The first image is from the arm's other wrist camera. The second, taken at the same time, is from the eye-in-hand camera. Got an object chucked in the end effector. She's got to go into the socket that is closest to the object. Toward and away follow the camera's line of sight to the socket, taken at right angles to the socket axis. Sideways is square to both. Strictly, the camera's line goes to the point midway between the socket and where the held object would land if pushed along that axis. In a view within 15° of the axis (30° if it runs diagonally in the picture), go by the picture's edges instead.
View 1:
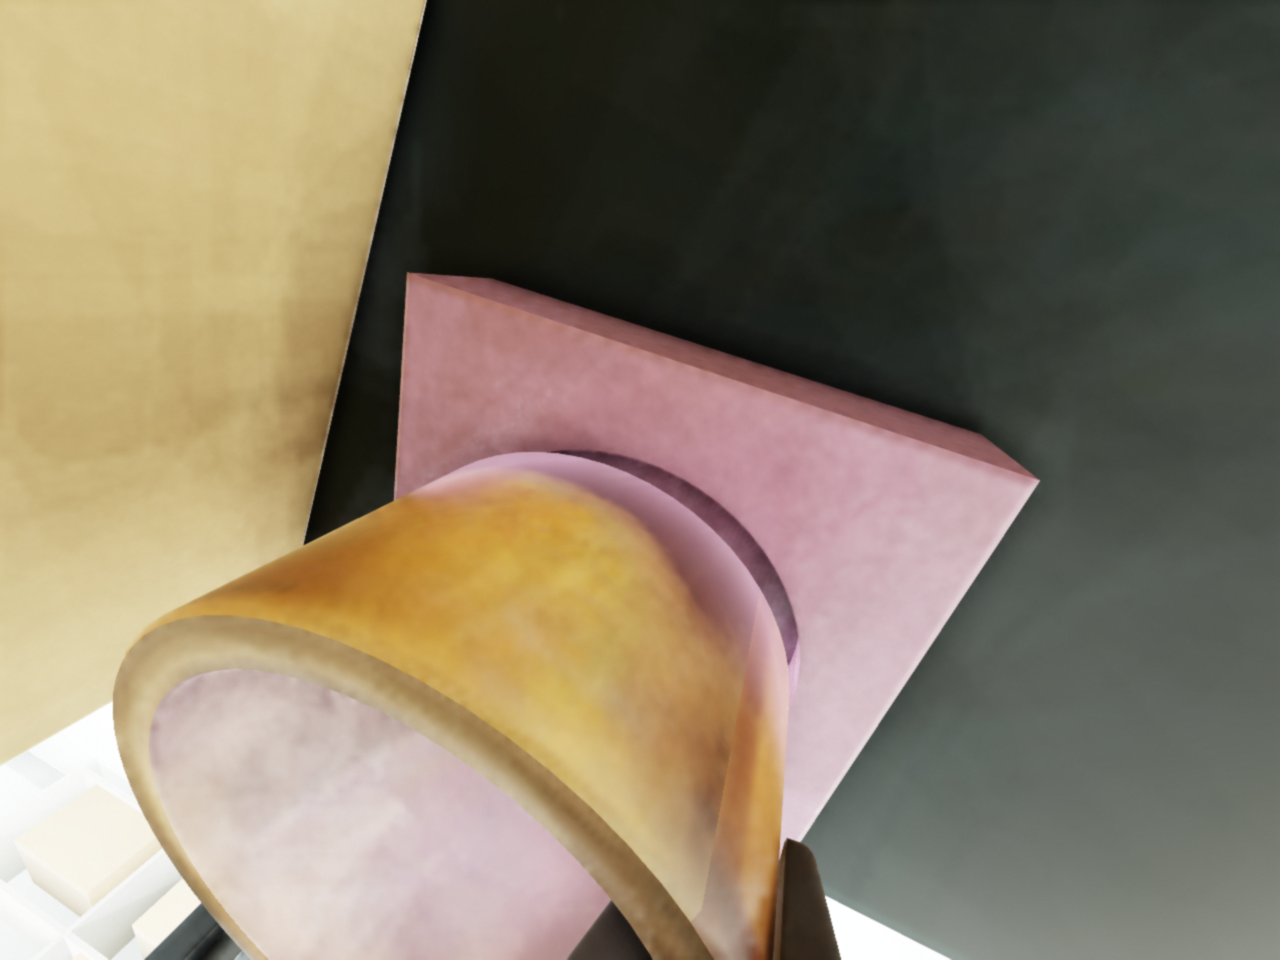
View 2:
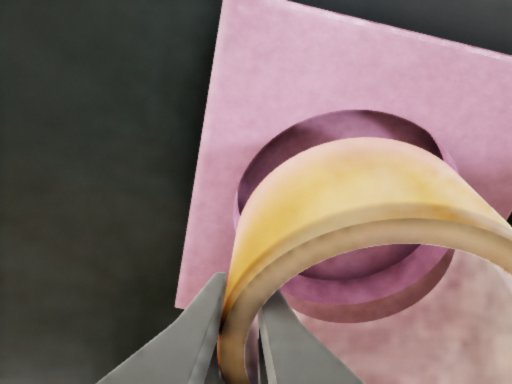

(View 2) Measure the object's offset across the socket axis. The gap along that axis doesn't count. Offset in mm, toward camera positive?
-4.4 mm
